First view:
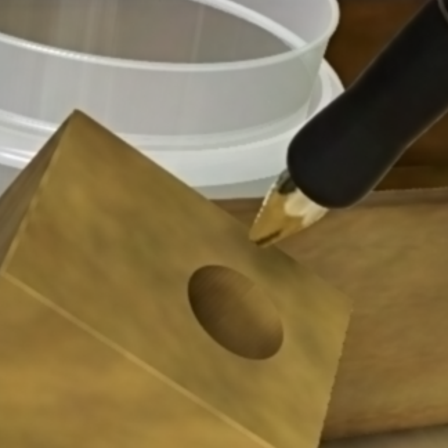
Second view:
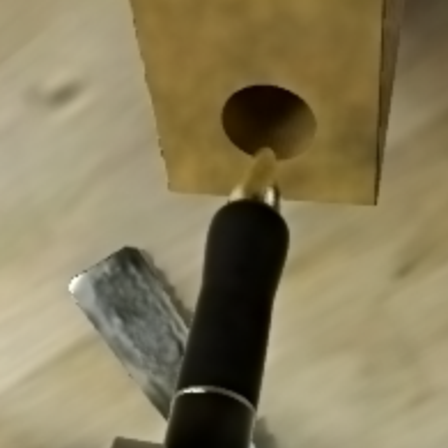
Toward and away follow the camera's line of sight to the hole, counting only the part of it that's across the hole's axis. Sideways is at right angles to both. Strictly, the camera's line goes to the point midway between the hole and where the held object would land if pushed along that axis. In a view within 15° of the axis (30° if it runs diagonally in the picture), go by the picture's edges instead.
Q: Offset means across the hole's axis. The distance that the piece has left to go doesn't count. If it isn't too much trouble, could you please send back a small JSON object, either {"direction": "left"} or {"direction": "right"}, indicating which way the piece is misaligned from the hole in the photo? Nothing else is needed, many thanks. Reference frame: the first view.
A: {"direction": "left"}
